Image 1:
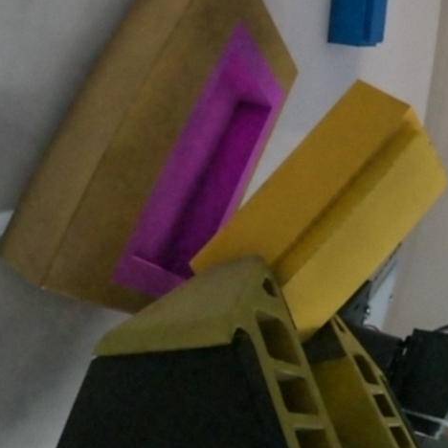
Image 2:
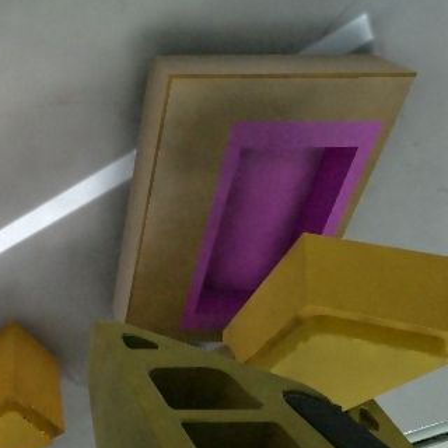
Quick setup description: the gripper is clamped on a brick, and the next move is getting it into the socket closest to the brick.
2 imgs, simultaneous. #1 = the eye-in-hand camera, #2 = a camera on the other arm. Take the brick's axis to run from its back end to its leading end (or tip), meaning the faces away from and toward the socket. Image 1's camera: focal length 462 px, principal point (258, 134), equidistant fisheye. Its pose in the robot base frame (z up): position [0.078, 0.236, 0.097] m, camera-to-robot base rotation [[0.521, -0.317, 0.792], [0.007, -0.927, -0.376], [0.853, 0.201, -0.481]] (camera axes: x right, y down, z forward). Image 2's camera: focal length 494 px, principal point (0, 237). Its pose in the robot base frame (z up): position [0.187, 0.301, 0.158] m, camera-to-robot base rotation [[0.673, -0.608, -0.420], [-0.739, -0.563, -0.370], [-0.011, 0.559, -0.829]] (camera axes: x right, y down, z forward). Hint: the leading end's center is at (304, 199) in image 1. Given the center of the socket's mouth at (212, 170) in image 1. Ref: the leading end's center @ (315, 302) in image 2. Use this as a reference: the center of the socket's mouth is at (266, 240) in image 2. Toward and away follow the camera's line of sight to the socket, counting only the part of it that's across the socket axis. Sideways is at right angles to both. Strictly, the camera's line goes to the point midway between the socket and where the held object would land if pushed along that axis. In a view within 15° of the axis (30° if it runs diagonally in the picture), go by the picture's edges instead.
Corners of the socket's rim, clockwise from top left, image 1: (234, 47), (272, 106), (193, 283), (131, 257)
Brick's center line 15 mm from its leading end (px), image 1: (337, 229)
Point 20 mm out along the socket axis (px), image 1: (269, 187)
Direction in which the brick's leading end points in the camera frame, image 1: [-0.49, -0.41, 0.76]
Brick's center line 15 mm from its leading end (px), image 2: (318, 352)
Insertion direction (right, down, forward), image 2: [0.01, -0.56, 0.83]
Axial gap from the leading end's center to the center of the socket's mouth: 31 mm
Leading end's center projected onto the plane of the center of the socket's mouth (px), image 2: (267, 240)
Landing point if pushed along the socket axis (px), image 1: (212, 172)
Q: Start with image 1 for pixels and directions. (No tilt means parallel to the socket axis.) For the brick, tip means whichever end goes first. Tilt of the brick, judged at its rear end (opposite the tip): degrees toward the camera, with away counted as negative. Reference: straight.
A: 22°
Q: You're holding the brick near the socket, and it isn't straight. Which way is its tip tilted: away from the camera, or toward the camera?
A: away
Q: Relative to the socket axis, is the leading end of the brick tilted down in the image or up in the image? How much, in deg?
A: 19 degrees up
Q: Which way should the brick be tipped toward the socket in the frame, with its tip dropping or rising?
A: dropping
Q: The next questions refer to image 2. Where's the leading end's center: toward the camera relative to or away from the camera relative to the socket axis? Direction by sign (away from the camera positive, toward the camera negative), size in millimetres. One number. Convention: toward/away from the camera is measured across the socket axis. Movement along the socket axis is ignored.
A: 0
